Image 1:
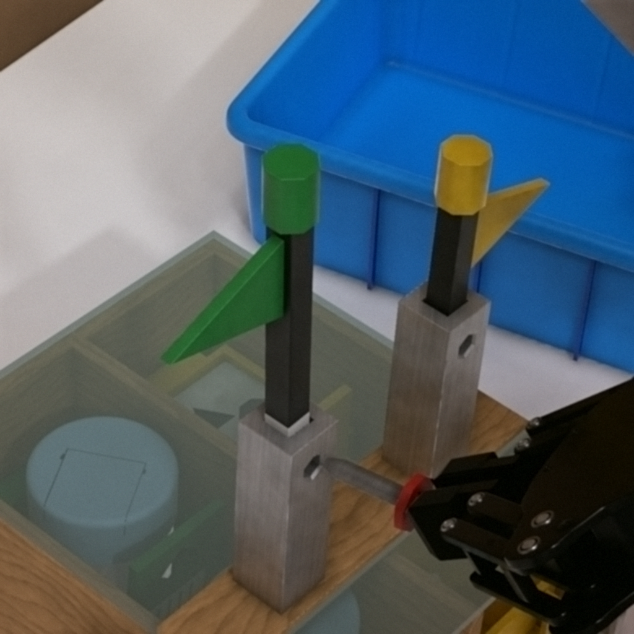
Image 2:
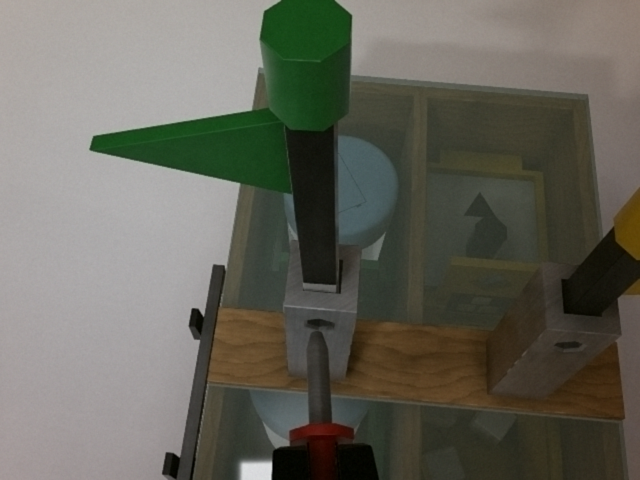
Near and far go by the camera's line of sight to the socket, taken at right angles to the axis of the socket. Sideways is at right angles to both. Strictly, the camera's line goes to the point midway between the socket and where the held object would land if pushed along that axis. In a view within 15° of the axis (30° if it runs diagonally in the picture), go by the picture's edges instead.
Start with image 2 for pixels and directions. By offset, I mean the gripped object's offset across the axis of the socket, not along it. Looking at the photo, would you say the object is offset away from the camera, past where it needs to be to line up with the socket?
No
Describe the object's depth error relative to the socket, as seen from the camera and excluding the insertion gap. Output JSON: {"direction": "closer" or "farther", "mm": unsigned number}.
{"direction": "closer", "mm": 6}
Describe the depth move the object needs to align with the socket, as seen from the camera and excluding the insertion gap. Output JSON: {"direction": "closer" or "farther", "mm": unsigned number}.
{"direction": "farther", "mm": 6}
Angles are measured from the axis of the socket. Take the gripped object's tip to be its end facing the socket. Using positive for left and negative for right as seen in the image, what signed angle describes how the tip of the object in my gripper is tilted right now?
7°
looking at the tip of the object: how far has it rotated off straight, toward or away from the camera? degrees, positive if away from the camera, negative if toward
+4°
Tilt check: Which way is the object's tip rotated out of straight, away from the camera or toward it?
The tip is rotated 4° away from the camera.
